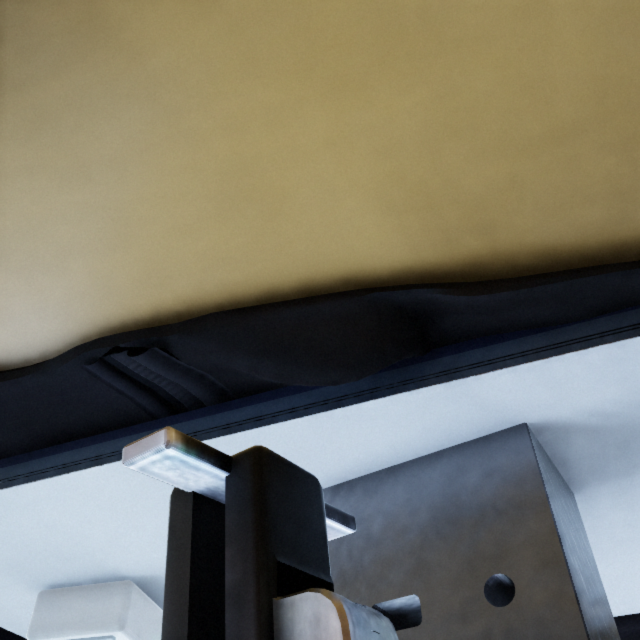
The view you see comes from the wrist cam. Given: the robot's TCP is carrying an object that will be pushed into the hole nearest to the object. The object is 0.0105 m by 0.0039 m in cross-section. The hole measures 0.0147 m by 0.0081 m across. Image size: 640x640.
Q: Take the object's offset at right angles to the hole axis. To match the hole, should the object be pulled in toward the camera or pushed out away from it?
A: Pushed out

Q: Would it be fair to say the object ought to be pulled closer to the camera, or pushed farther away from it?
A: pushed

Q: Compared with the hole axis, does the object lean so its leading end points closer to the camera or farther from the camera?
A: farther

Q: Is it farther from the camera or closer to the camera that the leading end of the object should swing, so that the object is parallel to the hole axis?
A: closer

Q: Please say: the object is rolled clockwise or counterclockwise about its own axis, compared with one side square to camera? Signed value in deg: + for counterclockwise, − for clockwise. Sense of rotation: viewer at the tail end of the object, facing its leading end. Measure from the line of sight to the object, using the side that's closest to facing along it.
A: 36

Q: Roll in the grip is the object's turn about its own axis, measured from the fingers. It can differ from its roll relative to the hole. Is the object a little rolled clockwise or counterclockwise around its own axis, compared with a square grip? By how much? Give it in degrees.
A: clockwise, 1°

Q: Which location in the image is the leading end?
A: [337, 530]

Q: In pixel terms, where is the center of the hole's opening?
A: [395, 614]

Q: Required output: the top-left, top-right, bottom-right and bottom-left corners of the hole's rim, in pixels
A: [370, 605], [418, 593], [422, 624], [372, 636]

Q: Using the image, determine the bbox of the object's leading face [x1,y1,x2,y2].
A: [316, 515, 358, 545]

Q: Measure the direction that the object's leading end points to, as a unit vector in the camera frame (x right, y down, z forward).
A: [0.54, 0.46, 0.70]

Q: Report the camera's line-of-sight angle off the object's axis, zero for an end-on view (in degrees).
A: 35°

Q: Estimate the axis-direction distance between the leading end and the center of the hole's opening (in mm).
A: 45 mm

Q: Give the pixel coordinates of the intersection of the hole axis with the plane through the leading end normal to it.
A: [304, 555]

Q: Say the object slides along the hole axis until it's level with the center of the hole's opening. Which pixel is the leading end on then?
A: [423, 594]
